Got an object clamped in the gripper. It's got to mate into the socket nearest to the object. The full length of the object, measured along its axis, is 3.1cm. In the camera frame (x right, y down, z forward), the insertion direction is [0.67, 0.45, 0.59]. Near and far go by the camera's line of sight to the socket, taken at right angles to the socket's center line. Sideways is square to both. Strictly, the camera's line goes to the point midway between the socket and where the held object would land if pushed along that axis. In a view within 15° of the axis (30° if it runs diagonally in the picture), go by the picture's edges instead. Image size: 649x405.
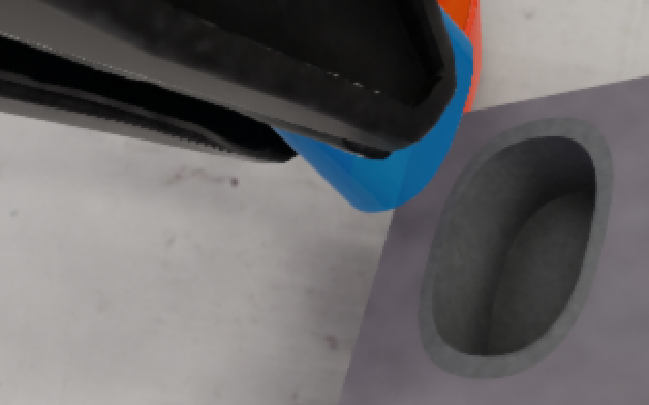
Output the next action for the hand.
Tilt the object's rear end 2.3 degrees toward the bottom of the picture, pivoting on its leading end. Shift the object 2 mm toward the bottom of the picture and 6 mm nearer to the camera. Then slide it straight in.
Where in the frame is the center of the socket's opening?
(511, 242)
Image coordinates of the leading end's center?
(408, 120)
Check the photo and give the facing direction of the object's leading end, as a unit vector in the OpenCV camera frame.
[0.65, 0.49, 0.59]
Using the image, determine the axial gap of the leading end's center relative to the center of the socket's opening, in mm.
22
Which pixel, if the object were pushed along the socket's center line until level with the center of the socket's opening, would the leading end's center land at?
(499, 206)
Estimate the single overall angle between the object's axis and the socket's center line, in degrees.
2.4
